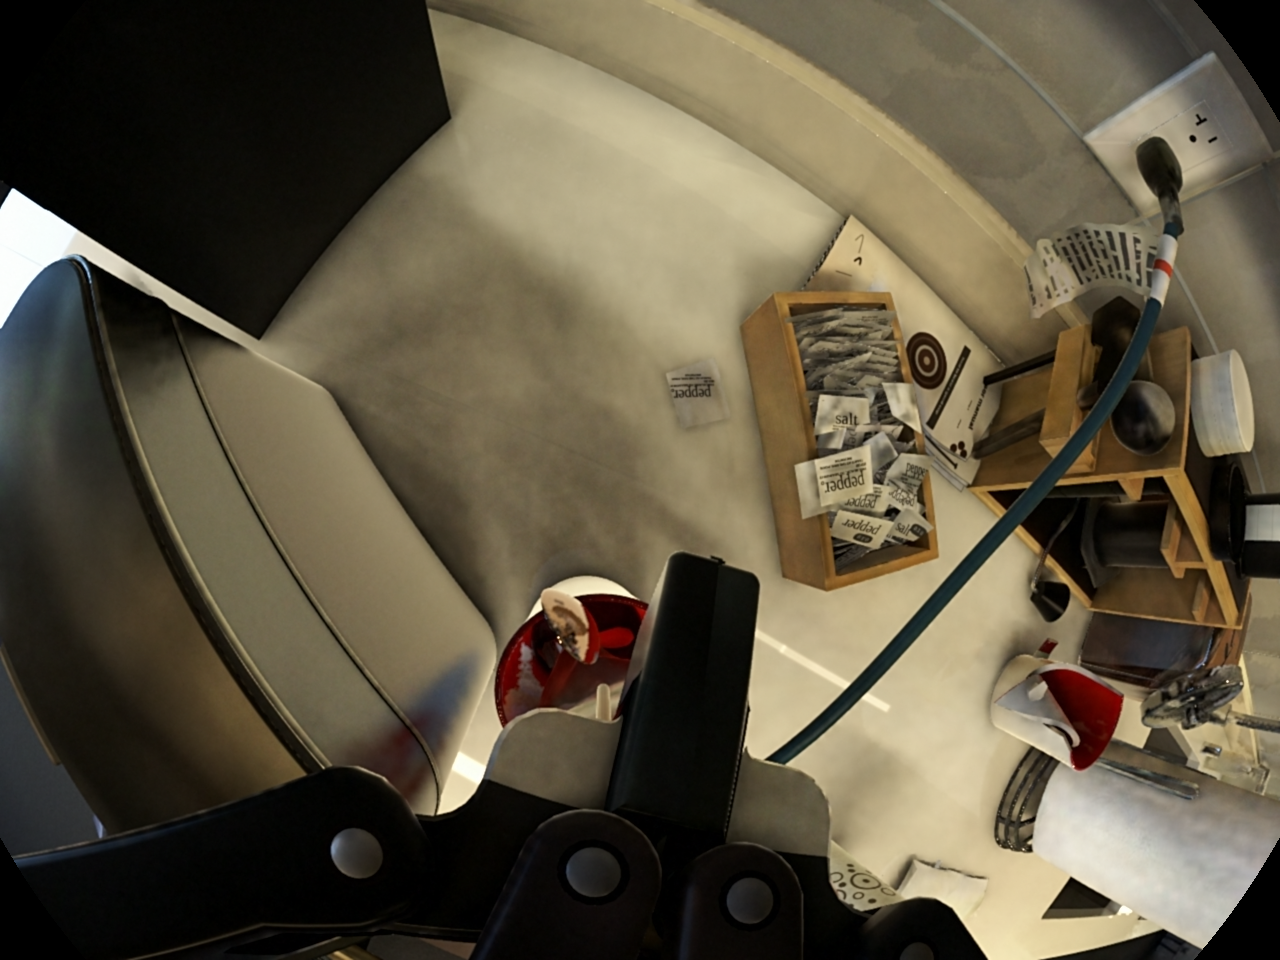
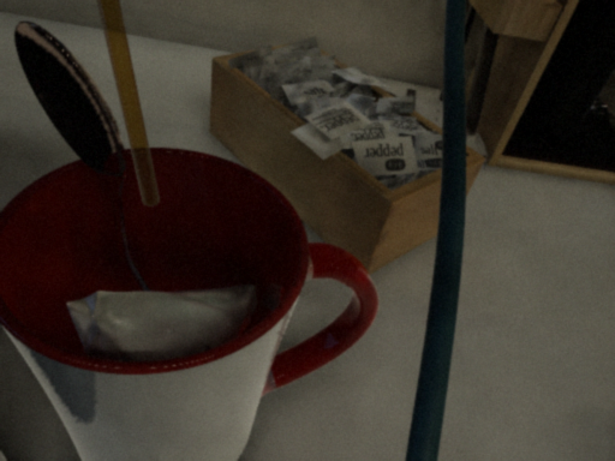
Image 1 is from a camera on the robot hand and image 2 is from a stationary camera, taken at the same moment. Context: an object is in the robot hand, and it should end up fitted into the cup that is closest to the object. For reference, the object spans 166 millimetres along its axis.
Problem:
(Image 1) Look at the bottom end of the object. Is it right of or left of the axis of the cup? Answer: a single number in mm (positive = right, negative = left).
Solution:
+1
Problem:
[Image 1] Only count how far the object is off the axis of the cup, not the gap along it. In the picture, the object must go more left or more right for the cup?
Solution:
More left
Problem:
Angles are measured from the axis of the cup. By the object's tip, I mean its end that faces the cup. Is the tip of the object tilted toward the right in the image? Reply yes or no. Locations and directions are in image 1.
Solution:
yes
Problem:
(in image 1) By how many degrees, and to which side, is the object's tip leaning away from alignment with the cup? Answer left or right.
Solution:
3 degrees, right
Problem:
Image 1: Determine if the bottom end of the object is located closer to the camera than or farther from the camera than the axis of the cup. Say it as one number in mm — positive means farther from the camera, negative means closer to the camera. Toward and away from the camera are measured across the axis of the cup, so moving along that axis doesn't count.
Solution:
-6
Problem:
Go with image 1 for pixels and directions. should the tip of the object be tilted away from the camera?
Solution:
no
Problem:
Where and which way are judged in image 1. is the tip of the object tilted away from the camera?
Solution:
yes
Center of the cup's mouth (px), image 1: (601, 696)
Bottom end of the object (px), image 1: (603, 688)
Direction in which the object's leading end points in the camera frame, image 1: [-0.07, 0.20, 0.98]
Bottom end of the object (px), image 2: (151, 202)
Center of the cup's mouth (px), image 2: (158, 234)
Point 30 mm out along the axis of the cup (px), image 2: (153, 149)
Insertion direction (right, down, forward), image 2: [-0.16, 0.72, 0.68]
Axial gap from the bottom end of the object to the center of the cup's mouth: 7 mm
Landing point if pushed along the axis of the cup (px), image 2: (152, 220)
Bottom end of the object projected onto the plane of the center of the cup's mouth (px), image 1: (602, 683)
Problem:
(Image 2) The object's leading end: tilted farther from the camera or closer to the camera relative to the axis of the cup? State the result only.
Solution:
Closer
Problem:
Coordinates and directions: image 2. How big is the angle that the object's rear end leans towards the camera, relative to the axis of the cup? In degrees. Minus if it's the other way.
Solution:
-7
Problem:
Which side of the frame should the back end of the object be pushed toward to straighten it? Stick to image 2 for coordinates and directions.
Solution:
Right
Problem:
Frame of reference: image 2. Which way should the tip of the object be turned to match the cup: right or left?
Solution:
Left
